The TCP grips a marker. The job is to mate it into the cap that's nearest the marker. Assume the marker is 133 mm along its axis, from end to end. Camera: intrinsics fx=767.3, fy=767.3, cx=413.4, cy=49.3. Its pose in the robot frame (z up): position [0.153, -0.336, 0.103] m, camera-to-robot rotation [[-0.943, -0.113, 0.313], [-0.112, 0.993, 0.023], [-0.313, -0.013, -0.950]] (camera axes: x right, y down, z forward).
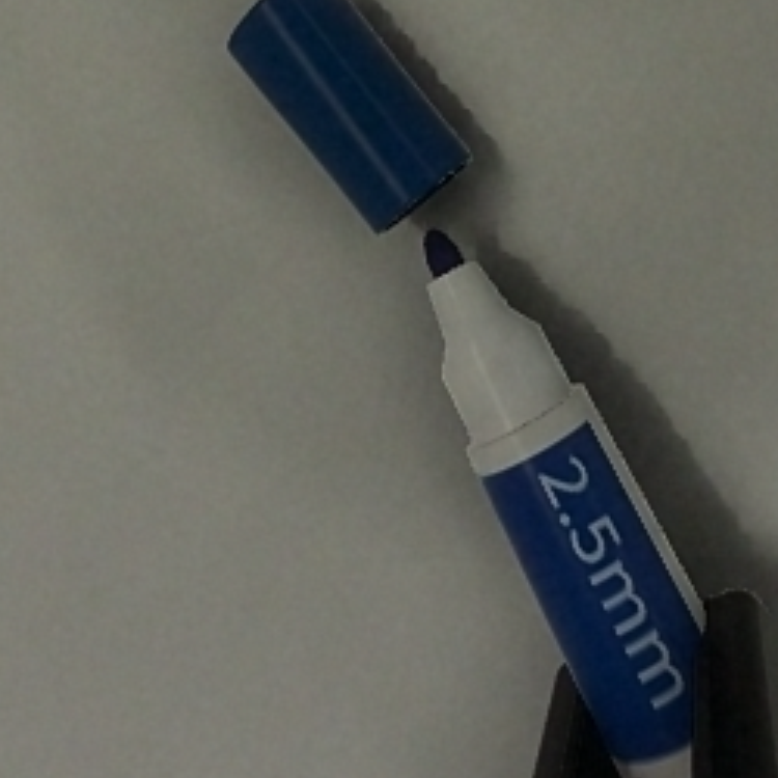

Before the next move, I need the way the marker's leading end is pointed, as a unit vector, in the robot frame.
[0.63, -0.76, -0.17]

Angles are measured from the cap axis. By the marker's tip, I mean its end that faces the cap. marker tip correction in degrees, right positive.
-11.4

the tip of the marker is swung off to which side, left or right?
right

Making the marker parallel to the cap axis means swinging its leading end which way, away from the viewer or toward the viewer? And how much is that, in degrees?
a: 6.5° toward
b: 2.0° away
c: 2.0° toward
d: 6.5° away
a

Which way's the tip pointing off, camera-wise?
Away from the camera.

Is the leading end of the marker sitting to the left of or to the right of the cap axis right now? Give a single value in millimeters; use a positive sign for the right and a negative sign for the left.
-2.3

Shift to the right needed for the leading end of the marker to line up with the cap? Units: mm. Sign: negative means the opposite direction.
+2.3

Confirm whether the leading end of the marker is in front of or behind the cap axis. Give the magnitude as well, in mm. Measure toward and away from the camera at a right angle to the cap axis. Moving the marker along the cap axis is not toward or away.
Can't tell exactly from this view: somewhere between 17.0 mm in front and 10.0 mm behind. A closer look or another angle would help.
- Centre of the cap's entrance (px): (426, 196)
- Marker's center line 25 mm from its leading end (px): (528, 424)
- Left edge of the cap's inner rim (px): (384, 231)
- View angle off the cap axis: 86.7°
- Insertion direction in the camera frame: [-0.63, -0.75, 0.21]
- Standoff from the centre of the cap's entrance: 3.4 mm
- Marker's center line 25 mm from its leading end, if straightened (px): (560, 395)
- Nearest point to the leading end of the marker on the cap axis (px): (443, 218)
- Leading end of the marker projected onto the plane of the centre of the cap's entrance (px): (412, 208)
